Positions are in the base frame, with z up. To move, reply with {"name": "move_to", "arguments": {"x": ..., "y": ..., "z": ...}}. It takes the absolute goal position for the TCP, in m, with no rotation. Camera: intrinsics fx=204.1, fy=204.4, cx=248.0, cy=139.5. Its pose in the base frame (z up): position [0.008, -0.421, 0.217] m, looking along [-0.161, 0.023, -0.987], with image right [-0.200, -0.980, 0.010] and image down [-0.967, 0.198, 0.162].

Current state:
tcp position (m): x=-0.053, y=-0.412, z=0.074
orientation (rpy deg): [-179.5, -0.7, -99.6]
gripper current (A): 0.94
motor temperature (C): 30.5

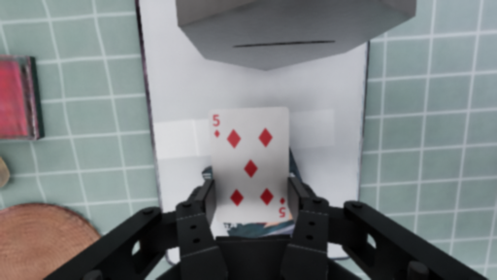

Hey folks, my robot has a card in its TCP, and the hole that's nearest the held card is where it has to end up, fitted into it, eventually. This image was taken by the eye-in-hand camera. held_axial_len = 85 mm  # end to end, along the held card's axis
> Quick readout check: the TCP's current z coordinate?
0.074 m
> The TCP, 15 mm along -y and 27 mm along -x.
{"name": "move_to", "arguments": {"x": -0.080, "y": -0.427, "z": 0.074}}
